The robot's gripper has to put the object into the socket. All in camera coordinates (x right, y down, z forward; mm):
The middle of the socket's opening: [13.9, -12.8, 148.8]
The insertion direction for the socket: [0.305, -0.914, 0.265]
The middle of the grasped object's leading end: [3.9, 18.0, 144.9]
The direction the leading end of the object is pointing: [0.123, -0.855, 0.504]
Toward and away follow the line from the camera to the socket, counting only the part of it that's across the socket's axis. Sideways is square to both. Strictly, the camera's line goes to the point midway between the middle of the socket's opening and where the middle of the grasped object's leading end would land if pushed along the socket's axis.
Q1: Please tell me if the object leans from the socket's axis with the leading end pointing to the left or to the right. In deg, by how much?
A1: Left, 10 deg
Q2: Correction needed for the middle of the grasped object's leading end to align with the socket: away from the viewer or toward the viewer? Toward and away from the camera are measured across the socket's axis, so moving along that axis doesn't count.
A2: Toward
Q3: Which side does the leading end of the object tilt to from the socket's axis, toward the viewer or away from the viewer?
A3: Away
